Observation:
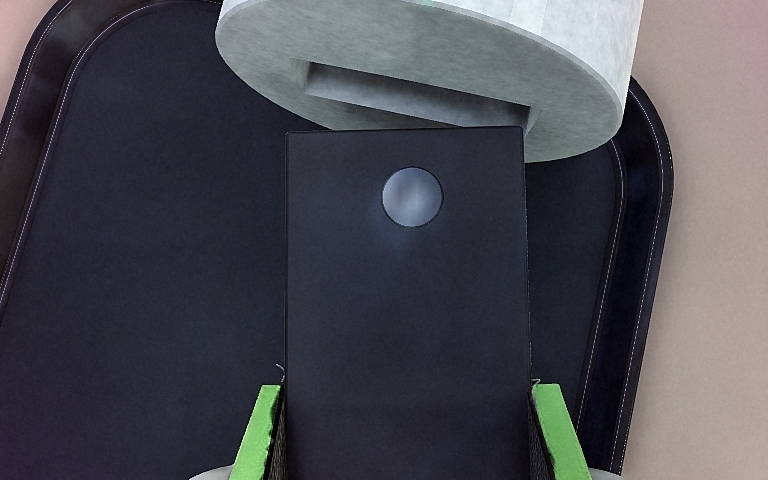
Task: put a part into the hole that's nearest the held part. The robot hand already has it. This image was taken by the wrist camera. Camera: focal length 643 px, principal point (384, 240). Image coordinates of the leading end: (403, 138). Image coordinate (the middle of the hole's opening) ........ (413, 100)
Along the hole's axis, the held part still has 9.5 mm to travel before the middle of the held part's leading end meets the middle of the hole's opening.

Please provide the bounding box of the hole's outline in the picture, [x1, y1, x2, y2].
[287, 55, 544, 139]

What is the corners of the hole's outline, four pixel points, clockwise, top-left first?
(287, 55), (544, 108), (523, 139), (303, 93)

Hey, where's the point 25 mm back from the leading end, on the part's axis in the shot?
(405, 234)

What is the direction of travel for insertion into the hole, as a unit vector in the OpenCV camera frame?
[0.22, -0.97, 0.12]

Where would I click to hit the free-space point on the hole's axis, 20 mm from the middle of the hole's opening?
(396, 175)

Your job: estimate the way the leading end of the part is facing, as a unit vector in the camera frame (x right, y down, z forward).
[-0.02, -0.99, 0.10]

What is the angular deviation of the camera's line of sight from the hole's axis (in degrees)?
70

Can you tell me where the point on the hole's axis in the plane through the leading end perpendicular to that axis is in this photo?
(405, 135)

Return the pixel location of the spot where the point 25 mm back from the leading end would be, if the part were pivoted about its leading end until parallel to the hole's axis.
(382, 231)

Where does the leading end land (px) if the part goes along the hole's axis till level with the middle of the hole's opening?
(411, 103)

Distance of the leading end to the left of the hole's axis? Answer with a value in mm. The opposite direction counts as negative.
0.3

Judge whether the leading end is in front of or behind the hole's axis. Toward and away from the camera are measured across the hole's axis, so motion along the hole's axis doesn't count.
Behind

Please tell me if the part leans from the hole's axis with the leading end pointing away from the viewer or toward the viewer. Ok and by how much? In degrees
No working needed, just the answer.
1° toward

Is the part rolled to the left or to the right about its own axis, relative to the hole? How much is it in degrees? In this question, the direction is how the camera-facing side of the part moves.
1° left

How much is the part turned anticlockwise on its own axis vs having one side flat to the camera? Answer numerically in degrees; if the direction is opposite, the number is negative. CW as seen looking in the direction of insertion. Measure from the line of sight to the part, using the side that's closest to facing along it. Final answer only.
1

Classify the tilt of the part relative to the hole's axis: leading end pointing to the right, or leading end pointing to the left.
Left

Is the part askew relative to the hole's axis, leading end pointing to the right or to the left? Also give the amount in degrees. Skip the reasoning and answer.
13° left

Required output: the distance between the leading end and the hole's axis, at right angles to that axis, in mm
2.7

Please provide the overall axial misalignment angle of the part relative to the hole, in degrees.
13
